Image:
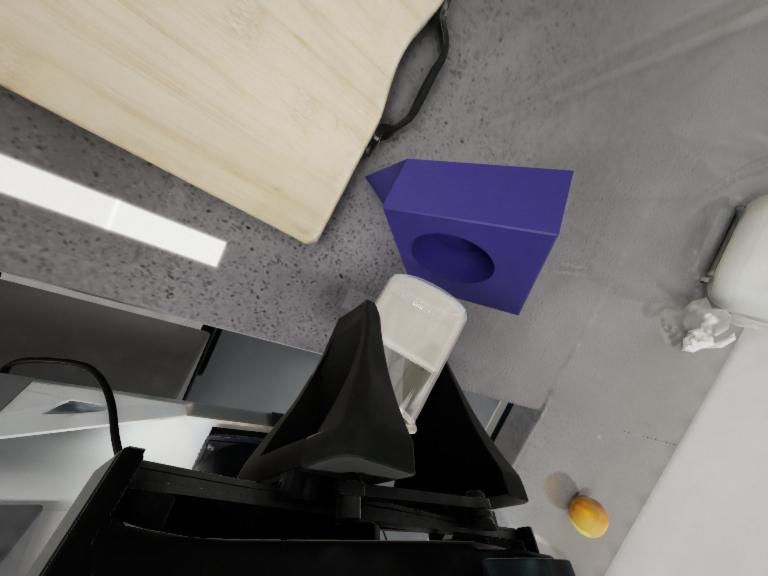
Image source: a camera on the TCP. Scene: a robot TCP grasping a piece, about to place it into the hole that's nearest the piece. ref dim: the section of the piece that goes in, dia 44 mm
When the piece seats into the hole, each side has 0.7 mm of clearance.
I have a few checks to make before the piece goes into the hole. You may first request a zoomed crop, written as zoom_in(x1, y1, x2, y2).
zoom_in(320, 150, 580, 410)
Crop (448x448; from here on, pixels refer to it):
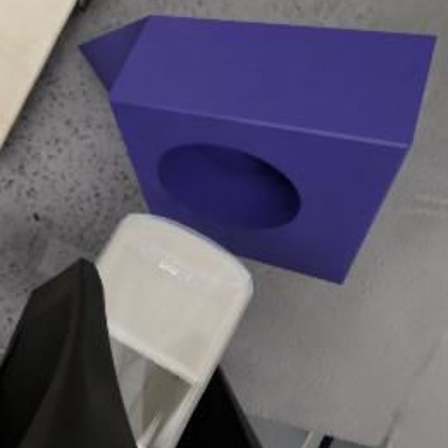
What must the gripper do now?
Swing the piece's rear end 7 deg to the right and 7 deg toward the viewer, pivoting on its leading end. Move the piece 3.3 mm to the right and 0.7 mm toward the viewer. Then slide it straight in.
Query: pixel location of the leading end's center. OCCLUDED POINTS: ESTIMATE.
(190, 246)
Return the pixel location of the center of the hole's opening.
(224, 190)
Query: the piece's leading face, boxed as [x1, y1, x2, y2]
[132, 209, 254, 281]
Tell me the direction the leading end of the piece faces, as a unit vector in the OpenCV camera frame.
[0.50, -0.84, 0.19]
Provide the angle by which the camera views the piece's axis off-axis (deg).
75 deg
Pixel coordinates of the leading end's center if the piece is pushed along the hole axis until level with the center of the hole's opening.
(213, 188)
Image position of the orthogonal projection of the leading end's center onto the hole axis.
(201, 250)
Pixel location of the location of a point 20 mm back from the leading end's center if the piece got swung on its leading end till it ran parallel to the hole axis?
(166, 307)
